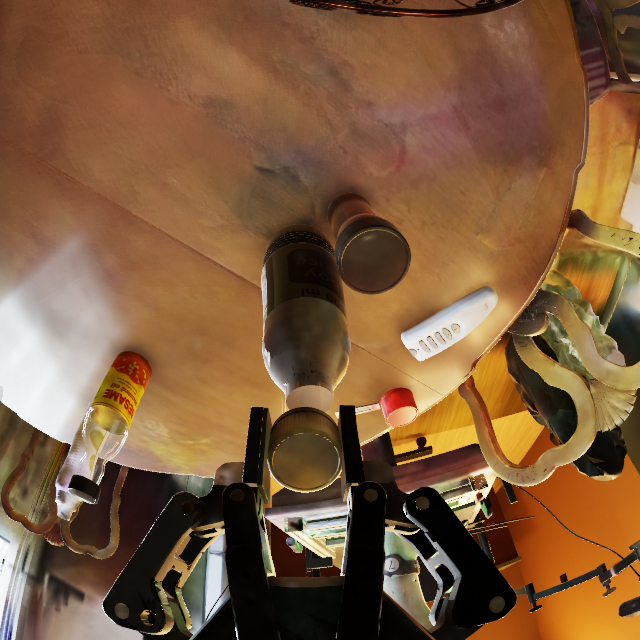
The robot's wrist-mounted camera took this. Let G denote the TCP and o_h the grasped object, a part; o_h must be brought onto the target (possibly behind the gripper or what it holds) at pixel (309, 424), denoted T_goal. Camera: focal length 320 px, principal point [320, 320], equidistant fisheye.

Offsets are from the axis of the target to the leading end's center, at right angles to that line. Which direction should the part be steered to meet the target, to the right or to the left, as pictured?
It should be steered to the right.
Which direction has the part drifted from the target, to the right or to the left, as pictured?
It has drifted to the left.
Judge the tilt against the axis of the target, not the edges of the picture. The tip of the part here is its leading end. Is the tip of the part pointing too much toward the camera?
No
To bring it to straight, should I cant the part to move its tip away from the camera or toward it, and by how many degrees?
Tip toward the camera, 29°
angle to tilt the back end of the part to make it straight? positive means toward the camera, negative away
-29°
